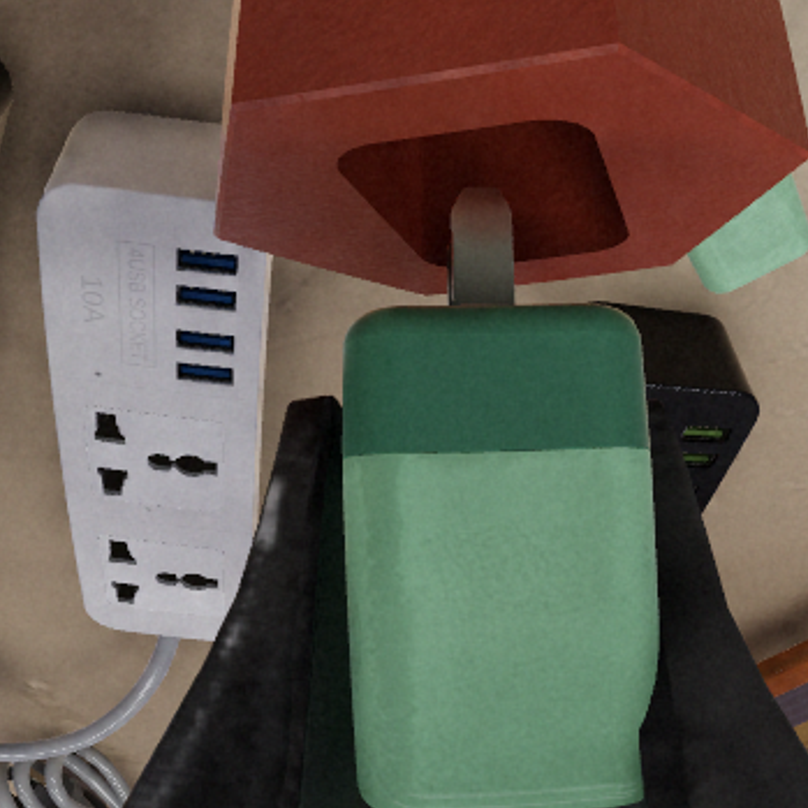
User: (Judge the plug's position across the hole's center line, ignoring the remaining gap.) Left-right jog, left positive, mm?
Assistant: -2.4 mm
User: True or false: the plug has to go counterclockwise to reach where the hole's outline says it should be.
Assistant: True.
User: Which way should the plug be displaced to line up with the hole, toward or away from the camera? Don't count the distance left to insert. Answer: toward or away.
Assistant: away
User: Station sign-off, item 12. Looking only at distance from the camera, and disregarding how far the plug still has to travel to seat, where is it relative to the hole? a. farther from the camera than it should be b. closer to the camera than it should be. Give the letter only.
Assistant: b
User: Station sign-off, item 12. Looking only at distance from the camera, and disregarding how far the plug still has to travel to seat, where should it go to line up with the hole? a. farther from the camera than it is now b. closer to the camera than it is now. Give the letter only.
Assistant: a
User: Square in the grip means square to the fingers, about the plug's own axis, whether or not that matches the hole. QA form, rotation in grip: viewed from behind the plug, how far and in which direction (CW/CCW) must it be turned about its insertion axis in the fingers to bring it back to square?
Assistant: 7° CCW
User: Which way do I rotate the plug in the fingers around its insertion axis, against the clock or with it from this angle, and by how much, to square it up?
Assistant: Against the clock, 7°
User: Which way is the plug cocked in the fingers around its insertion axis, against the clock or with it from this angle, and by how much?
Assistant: With the clock, 7°
